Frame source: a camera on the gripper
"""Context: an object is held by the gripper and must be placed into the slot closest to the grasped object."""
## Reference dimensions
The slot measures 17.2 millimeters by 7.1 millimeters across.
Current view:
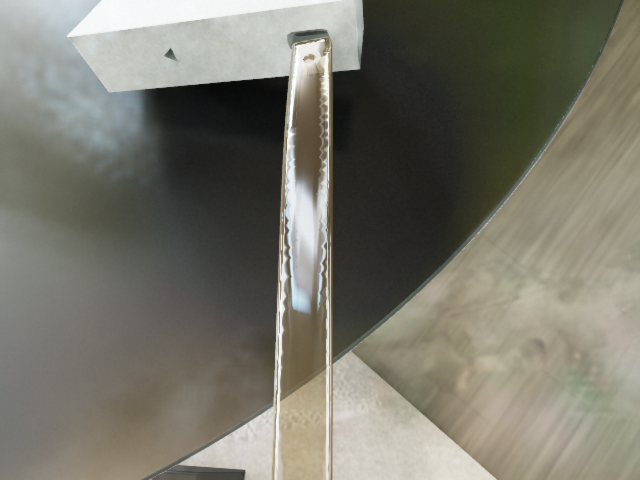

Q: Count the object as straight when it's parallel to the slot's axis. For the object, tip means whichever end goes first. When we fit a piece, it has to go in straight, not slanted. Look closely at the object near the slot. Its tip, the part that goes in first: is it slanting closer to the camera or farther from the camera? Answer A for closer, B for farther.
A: A
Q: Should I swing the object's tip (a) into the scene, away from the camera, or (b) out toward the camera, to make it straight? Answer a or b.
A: a
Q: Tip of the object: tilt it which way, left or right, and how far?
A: 7° to the right
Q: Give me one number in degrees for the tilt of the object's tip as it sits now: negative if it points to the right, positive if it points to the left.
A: +7°
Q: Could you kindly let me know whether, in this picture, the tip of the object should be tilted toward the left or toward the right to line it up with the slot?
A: The tip should be tilted toward the right.
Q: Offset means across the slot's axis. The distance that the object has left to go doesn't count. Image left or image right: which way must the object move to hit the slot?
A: Image left
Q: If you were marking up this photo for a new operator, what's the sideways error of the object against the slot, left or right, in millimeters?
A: Right, 1.8 mm
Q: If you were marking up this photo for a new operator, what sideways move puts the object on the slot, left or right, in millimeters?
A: Left, 1.8 mm
